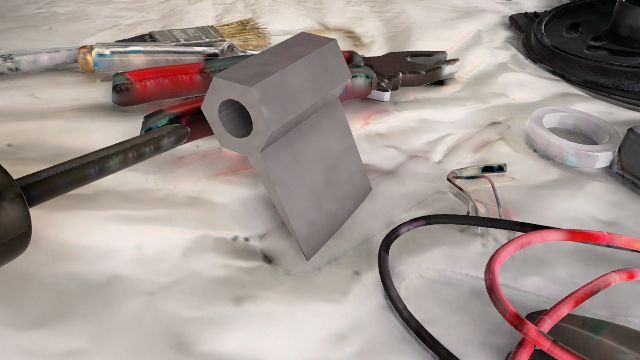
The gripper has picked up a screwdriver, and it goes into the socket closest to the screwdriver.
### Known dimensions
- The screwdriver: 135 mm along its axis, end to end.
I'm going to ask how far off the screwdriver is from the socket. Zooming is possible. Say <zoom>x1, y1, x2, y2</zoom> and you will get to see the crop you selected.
<zoom>30, 0, 260, 230</zoom>
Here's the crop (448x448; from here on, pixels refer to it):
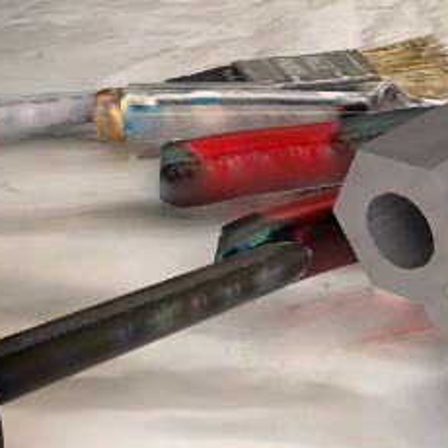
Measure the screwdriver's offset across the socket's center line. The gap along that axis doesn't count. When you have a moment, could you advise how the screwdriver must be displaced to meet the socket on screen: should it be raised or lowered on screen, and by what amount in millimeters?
Lowered, 3.8 mm
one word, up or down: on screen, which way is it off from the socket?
up
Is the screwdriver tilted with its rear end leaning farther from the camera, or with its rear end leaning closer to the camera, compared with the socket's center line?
closer
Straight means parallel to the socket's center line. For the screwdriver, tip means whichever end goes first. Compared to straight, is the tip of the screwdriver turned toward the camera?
No
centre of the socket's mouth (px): [399, 231]
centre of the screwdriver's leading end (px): [308, 253]
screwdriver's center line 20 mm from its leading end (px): [192, 298]
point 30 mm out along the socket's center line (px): [244, 327]
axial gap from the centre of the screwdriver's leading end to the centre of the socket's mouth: 1.59 cm
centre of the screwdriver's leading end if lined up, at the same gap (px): [323, 278]
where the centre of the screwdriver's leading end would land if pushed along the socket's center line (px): [386, 208]
